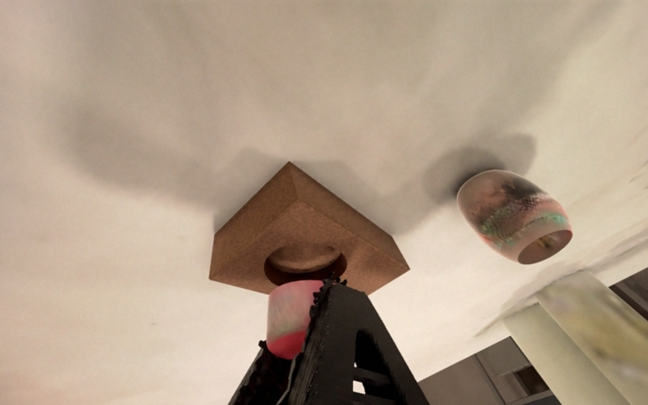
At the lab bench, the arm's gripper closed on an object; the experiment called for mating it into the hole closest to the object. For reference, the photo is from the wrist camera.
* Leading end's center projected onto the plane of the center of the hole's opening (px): (306, 269)
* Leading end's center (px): (313, 302)
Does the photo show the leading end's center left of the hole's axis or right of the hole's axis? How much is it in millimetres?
0.1 mm left
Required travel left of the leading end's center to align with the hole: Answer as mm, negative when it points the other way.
-0.1
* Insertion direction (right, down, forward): [-0.23, -0.66, 0.71]
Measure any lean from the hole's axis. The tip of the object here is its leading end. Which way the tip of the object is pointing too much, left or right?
It points too much to the right.
